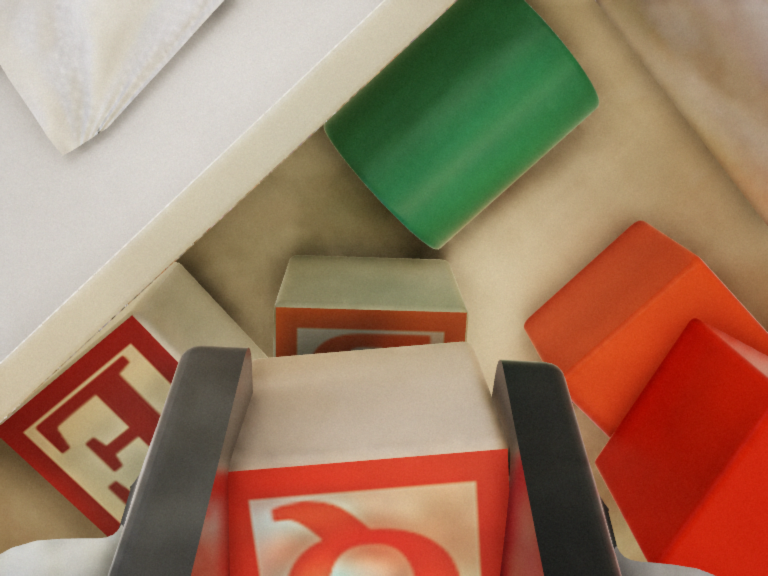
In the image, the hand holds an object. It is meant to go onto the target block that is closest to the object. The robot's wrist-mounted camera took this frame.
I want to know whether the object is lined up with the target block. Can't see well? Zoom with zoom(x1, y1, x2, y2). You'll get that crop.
zoom(160, 156, 580, 576)
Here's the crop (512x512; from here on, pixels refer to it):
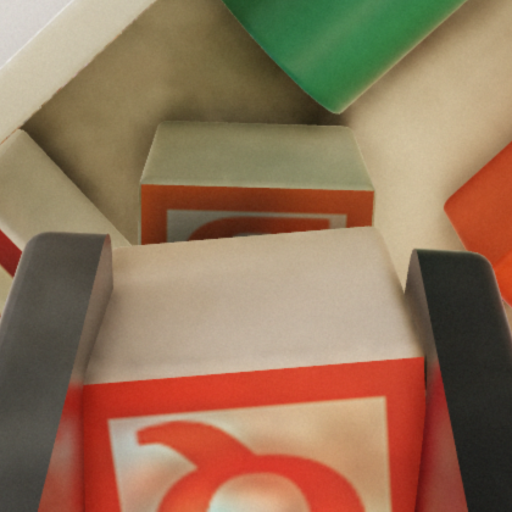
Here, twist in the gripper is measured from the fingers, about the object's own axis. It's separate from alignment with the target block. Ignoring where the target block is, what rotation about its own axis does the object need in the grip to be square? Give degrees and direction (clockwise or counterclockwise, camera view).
7° clockwise
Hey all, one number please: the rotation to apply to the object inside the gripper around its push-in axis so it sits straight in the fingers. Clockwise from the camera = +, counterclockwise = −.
7°
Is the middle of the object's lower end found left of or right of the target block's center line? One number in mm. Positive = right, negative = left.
0.1
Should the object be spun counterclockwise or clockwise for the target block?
Clockwise
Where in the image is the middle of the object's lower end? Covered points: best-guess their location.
[255, 358]
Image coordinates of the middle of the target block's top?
[254, 294]
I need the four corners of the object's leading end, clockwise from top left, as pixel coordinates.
[105, 244], [382, 221], [394, 464], [139, 485]
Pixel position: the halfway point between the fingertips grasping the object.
[255, 314]
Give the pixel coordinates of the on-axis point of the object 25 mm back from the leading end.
[257, 494]
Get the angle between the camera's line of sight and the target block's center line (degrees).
25°
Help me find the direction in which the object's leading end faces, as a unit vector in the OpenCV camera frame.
[-0.02, -0.29, 0.96]
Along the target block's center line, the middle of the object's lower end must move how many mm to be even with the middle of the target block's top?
16.4 mm
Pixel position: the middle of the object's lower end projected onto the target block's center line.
[255, 355]
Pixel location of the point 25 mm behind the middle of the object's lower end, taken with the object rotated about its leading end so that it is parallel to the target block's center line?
[258, 495]
